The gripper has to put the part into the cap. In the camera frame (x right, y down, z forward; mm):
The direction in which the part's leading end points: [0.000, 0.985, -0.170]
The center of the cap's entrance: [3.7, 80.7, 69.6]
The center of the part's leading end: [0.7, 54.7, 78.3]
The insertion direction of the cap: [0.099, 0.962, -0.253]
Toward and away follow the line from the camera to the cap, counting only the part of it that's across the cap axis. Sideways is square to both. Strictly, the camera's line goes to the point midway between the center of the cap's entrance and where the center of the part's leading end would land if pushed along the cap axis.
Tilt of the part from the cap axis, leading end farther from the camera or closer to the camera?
farther
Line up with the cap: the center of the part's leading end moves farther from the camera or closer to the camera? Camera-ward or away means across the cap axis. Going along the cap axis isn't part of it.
closer
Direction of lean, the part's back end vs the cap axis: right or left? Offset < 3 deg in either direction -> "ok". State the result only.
right
